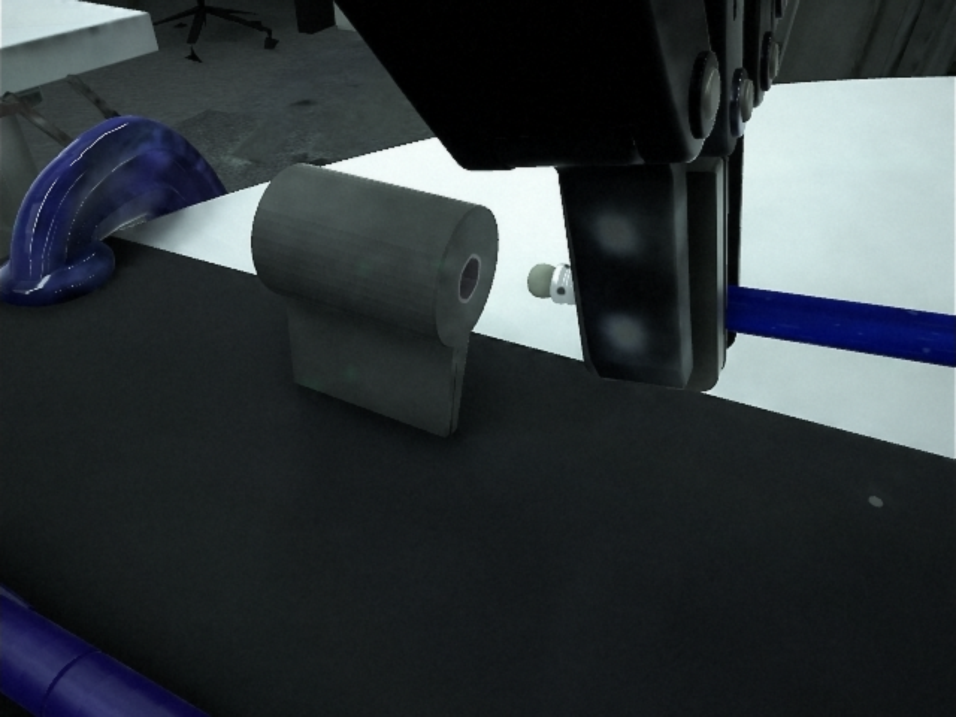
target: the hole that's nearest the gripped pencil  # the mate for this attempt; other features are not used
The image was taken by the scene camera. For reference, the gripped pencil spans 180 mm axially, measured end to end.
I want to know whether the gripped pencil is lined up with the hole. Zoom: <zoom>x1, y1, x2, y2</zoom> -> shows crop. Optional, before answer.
<zoom>450, 170, 620, 340</zoom>
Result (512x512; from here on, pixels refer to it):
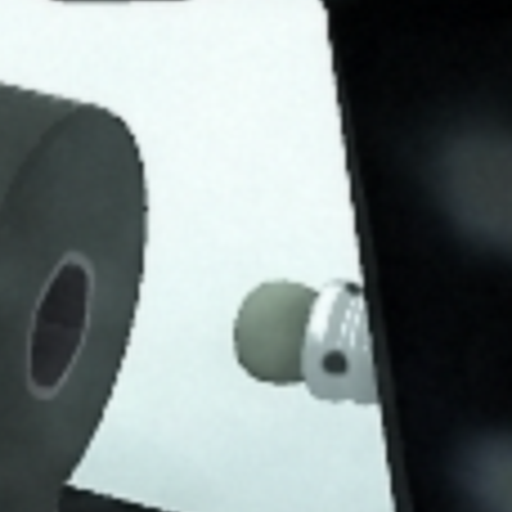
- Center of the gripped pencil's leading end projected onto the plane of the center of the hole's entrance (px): (61, 278)

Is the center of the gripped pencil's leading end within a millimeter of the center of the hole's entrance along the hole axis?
No

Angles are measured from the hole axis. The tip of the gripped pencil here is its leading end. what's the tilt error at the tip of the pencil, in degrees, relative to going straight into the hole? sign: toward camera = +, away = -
-6°
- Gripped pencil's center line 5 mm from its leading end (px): (316, 337)
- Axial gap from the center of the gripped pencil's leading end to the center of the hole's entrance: 11.6 mm

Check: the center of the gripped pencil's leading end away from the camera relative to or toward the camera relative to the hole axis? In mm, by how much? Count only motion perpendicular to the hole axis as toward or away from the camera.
1.7 mm toward
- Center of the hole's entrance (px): (59, 326)
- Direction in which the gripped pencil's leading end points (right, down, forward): [-0.89, -0.19, 0.42]

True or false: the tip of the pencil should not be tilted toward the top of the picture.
False

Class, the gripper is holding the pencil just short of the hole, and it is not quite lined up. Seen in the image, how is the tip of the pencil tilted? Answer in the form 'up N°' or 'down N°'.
down 6°
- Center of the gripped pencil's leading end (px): (237, 326)
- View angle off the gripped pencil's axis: 68°
